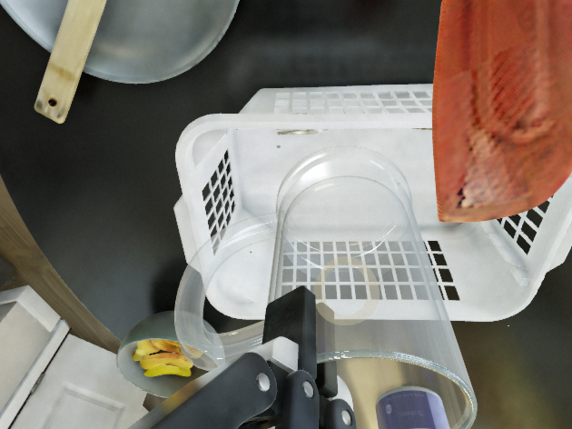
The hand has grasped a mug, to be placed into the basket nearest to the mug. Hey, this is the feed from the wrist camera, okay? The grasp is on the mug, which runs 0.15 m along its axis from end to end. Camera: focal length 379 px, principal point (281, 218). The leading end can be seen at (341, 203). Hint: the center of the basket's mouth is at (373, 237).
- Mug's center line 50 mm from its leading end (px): (346, 250)
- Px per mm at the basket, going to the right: 1.3
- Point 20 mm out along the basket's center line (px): (377, 254)
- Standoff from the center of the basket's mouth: 2.5 mm
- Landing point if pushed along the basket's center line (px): (341, 201)

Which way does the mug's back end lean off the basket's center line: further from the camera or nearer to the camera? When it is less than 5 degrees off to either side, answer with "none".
none

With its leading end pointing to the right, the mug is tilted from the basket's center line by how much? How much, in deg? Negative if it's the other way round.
1

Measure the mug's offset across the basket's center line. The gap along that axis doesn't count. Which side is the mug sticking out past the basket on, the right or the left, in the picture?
left

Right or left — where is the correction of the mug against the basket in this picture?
Right

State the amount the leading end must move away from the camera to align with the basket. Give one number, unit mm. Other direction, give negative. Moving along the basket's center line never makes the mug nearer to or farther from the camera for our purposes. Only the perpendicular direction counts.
37.4

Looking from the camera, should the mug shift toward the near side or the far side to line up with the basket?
Far side
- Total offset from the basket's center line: 41.5 mm
